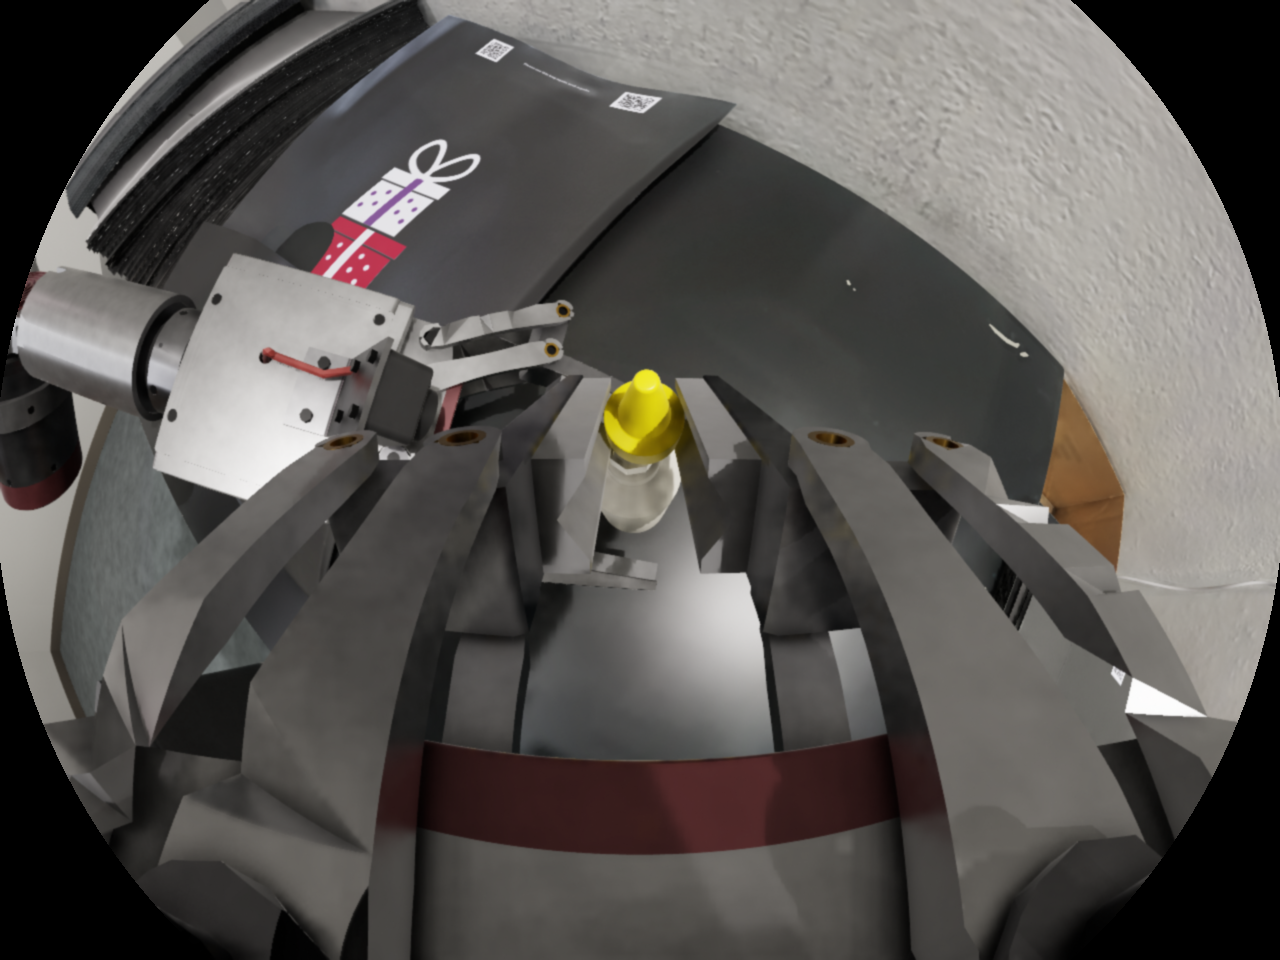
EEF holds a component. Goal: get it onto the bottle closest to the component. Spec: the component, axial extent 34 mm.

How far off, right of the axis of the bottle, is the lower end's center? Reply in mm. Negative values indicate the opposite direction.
2.9
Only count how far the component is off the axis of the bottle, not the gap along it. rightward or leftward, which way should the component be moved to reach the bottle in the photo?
leftward
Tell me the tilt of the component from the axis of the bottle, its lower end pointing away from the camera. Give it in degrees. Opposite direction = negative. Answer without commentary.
0
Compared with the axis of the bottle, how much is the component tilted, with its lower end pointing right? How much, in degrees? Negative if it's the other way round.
0
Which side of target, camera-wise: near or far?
Far.
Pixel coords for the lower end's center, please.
(643, 428)
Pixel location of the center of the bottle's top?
(632, 443)
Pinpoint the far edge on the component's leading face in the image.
(644, 394)
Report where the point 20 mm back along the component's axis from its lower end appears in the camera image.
(645, 404)
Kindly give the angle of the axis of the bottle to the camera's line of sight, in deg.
15
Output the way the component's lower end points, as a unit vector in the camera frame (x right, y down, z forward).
[-0.01, 0.17, 0.99]
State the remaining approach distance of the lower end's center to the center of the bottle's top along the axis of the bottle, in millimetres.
Unclear from nearly end-on: roughly 1 to 15 mm. A side view would settle it.
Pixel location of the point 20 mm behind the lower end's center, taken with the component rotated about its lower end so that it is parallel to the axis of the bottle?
(645, 403)
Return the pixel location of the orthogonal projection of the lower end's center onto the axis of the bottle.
(632, 435)
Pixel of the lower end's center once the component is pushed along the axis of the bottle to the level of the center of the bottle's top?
(642, 437)
